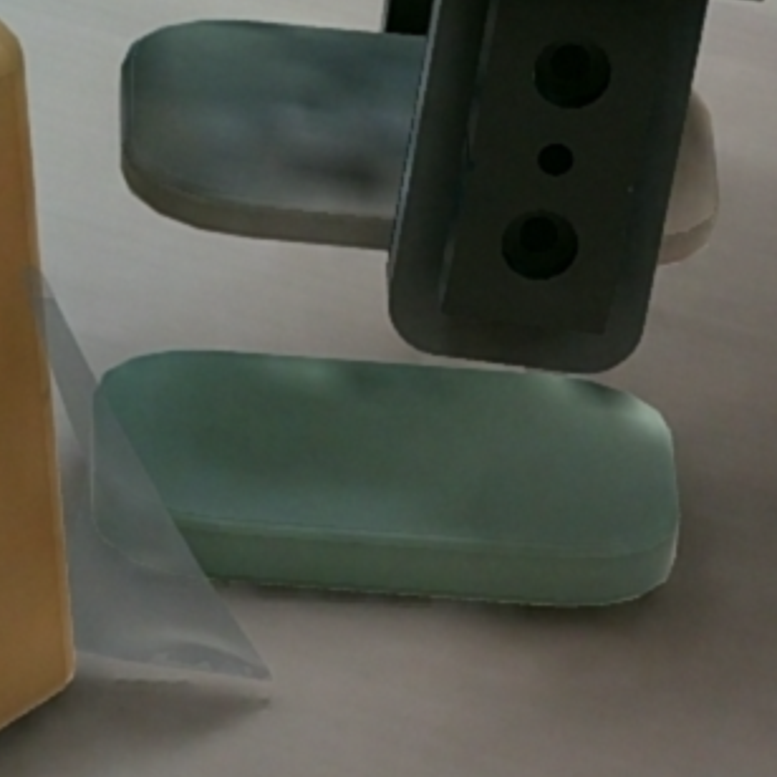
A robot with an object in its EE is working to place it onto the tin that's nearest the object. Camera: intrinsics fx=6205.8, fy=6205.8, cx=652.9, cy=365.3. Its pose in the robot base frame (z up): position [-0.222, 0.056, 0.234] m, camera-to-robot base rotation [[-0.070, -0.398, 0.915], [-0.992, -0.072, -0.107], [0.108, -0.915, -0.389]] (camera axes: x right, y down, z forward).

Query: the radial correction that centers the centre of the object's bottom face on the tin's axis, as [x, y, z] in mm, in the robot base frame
[0.3, 0.1, 0.0]
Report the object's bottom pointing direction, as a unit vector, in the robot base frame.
[0.06, 0.01, -1.00]
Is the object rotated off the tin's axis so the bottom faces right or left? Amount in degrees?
Left, 1°
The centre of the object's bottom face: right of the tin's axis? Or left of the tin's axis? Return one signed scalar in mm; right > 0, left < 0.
0.1
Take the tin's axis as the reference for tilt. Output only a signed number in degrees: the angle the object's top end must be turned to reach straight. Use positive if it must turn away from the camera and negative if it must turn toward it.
4
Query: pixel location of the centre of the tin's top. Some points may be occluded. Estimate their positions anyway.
(387, 444)
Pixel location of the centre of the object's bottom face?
(416, 162)
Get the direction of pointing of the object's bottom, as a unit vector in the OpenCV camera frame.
[-0.12, 0.89, 0.44]
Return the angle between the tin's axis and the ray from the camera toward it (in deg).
66°
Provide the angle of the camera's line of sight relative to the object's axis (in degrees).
65°
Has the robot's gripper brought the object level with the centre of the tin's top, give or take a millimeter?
No
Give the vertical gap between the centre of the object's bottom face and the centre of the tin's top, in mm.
27.6 mm
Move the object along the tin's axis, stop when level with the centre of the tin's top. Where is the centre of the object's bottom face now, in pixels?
(388, 445)
